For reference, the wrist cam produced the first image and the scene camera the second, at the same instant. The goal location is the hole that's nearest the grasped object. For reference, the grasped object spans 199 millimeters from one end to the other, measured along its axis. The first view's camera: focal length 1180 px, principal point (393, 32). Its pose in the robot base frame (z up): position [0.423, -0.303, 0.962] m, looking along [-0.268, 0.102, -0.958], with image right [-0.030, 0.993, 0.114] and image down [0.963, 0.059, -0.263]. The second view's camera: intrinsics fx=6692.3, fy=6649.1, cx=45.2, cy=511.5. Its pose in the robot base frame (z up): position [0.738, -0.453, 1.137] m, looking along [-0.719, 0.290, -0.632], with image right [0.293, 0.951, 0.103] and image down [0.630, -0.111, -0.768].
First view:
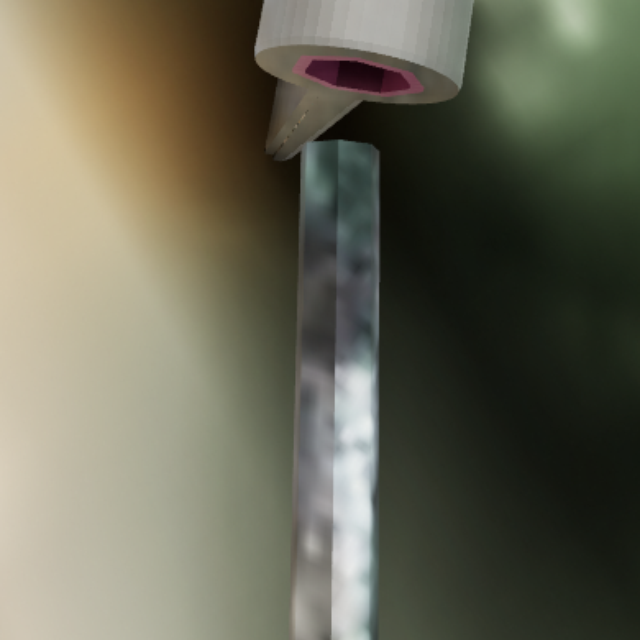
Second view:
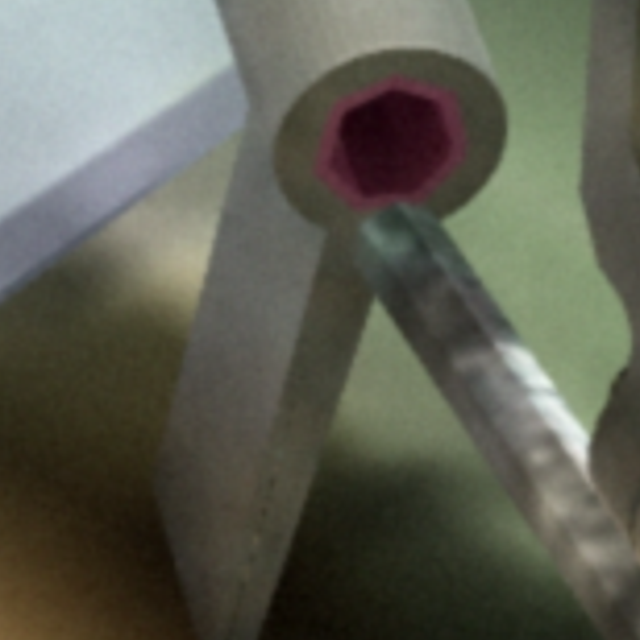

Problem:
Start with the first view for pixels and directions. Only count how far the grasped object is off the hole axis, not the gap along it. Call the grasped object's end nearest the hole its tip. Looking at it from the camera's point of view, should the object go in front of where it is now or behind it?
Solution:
front

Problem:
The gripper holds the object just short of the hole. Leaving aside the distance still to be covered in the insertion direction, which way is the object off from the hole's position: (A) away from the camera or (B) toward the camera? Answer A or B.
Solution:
A

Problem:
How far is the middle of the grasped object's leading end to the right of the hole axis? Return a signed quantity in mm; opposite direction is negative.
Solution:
-0.4

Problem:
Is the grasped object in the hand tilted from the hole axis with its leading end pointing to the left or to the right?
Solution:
Left

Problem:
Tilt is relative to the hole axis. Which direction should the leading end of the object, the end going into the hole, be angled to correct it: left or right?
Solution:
right
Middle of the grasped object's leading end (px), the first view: (340, 146)
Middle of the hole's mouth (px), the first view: (356, 76)
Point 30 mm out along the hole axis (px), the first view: (290, 475)
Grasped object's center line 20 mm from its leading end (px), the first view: (335, 404)
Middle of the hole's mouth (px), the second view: (390, 144)
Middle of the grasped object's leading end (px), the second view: (395, 238)
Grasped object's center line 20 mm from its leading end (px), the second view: (502, 418)
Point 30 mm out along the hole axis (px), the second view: (489, 419)
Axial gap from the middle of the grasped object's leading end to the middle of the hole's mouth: 5.0 mm
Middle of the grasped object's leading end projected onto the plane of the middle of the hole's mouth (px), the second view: (379, 194)
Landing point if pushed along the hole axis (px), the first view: (350, 88)
